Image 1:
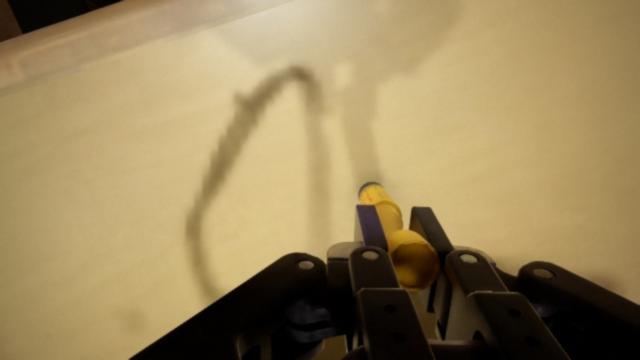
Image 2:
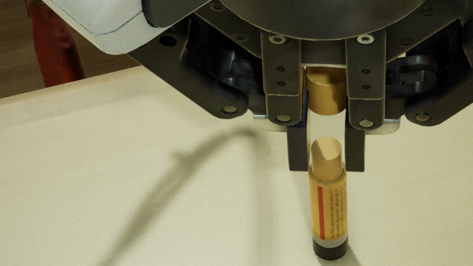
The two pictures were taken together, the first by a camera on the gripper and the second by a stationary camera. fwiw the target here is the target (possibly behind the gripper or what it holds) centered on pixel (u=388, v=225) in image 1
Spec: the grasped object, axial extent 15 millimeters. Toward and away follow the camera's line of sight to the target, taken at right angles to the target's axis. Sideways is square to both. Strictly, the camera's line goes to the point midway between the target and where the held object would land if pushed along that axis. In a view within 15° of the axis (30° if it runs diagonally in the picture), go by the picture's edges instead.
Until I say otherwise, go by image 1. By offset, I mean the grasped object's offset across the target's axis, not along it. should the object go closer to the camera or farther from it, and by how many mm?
closer to the camera, 2.1 mm

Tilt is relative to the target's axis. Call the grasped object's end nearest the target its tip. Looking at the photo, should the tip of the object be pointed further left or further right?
It should be pointed further right.
